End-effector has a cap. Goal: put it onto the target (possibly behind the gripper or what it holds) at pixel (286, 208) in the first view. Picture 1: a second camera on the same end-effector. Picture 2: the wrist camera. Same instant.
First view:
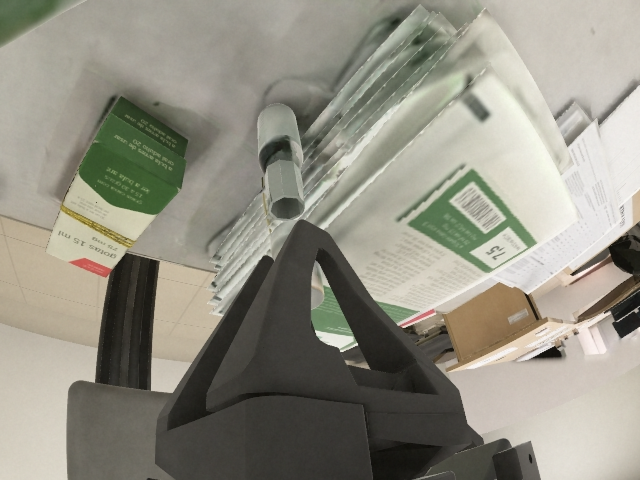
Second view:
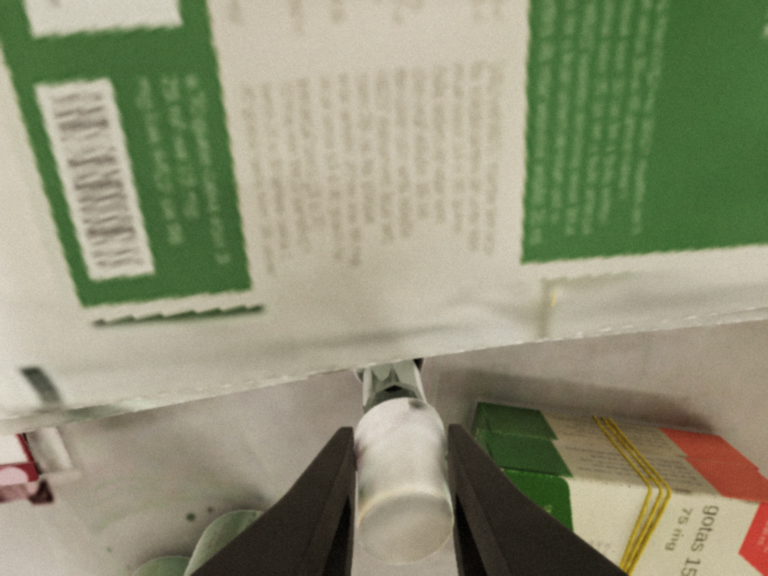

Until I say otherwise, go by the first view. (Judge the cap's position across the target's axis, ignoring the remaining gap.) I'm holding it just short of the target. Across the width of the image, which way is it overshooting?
To the right.

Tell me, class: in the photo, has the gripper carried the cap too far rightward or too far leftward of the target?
It has carried it too far rightward.

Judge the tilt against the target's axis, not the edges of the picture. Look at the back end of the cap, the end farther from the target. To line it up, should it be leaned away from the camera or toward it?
Away

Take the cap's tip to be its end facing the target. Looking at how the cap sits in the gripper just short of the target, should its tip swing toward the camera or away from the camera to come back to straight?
Its tip should swing 2.4° toward the camera.

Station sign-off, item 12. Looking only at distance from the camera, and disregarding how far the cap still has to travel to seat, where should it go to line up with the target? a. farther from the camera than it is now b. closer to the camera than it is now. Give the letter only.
b
